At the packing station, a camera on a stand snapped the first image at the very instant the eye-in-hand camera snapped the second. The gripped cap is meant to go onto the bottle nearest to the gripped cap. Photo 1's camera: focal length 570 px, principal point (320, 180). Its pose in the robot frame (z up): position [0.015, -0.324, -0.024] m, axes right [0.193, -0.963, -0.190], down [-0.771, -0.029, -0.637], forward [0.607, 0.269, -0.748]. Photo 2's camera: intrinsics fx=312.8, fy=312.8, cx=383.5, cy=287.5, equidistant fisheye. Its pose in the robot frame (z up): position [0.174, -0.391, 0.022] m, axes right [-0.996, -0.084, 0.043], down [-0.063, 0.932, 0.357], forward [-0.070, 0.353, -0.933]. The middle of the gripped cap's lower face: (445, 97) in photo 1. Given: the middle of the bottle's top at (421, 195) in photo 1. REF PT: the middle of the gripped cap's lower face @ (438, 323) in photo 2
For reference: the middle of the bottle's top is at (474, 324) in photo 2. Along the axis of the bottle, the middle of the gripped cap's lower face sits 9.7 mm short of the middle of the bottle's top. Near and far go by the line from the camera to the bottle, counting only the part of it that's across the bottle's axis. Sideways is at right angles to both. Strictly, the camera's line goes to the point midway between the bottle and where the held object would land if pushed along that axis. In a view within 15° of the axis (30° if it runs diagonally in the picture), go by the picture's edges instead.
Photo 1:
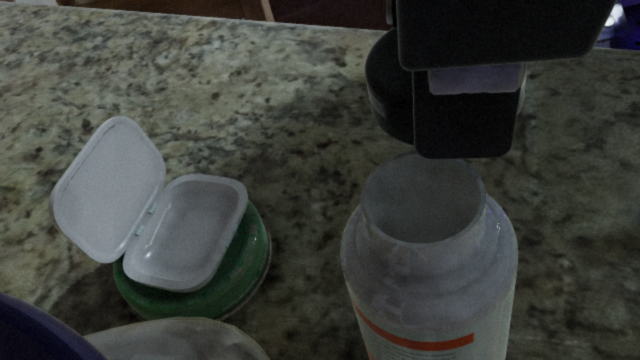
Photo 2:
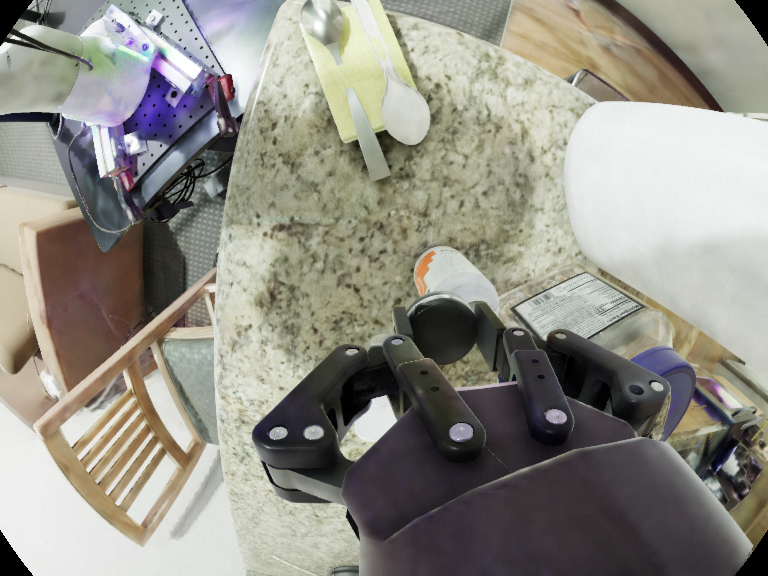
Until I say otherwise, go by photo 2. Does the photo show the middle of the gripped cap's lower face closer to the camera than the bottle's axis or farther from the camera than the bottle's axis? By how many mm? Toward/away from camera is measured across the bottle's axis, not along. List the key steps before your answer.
Photo 2: leading end at (438, 323), bottle at (474, 324)
Photo 1: leading end at (445, 97), bottle at (421, 195)
Let g be the gap along the axis, d the offset away from photo 2's camera, and s the offset to the right in photo 2
s ≈ -18.6 mm
In photo 2 it looks -11.8 mm out along the axis: 0.55 g + 0.83 d + 0.07 s = -11.8
In photo 1 it looks 25.7 mm out along the axis: 0.62 g - 0.35 d - 0.7 s = 25.7
Solving: g = 9.7 mm, d = -19.1 mm
So: closer, 19.1 mm
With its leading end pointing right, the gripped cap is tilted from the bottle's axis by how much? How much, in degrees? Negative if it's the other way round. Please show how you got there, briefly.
Leading end at (438, 323)
10 mm back along its center line: (441, 332)
If it were straight, that would be at (441, 331)
The difference has a component of 0.8 px left
At about 1.88 px/mm, that's 0.8 / 1.88 = 0.4 mm
Its rear end leans asin(0.4 / 10) = 2° that way, so its leading end points right
So: +2
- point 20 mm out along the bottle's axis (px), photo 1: (416, 141)
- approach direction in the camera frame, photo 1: [0.19, 0.64, 0.75]
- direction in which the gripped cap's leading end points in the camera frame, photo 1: [0.20, 0.66, 0.72]
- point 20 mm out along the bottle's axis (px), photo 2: (485, 340)
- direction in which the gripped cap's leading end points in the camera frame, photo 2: [0.00, -0.37, 0.93]
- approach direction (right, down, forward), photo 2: [-0.04, -0.36, 0.93]
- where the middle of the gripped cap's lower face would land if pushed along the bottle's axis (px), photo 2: (434, 315)
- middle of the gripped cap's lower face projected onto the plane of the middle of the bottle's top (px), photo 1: (446, 122)
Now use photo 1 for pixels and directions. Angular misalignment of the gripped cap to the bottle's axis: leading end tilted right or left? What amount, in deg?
right, 1°
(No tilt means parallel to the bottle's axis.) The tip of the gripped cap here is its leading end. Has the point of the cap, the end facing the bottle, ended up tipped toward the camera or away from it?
Toward the camera
